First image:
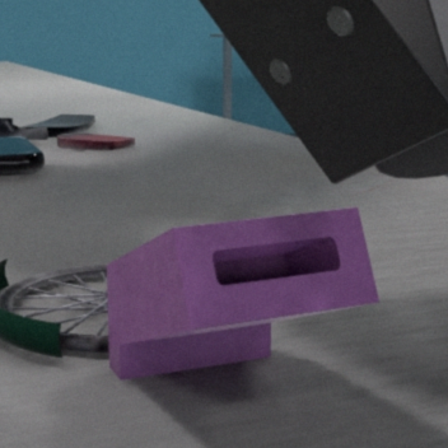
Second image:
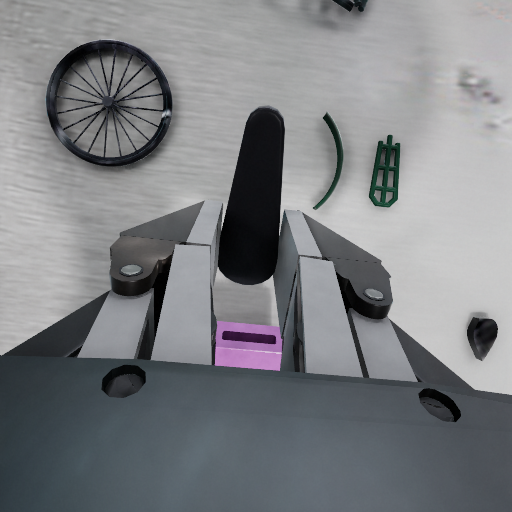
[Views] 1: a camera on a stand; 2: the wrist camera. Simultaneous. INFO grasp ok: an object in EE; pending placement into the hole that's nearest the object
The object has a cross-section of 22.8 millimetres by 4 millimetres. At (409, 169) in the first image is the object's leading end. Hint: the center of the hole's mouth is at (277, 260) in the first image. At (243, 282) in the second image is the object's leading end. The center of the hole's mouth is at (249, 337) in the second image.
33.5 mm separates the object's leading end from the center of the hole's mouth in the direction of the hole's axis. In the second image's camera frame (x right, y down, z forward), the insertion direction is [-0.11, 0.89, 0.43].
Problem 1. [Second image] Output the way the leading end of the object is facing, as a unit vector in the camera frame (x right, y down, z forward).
[-0.12, 0.78, 0.61]

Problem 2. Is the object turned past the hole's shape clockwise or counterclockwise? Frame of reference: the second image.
clockwise

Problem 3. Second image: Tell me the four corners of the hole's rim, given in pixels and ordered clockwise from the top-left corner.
(222, 330), (275, 335), (276, 344), (221, 339)

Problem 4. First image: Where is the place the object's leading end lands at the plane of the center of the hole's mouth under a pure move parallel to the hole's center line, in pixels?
(295, 217)

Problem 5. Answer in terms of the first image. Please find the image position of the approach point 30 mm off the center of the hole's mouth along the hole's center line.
(374, 228)

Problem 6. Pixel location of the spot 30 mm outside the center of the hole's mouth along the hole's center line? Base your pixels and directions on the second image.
(256, 281)

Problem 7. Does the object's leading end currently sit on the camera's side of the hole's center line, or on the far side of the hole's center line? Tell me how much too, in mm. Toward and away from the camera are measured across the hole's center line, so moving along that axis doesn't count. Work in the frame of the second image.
Camera's side, 7.8 mm

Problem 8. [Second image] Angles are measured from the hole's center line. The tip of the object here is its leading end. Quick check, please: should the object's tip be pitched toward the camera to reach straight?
Yes

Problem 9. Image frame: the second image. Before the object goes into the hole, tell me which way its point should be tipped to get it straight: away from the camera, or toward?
Toward

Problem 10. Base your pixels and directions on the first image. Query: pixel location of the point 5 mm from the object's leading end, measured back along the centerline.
(428, 153)

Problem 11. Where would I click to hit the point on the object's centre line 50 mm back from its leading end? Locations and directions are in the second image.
(259, 159)

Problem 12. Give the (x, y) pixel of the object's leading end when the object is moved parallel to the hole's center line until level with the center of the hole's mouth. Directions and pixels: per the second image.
(236, 347)

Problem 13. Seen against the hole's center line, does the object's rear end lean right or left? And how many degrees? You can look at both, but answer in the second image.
Right, 1 degree

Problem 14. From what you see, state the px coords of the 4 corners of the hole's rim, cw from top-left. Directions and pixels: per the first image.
(211, 251), (334, 236), (342, 269), (217, 286)
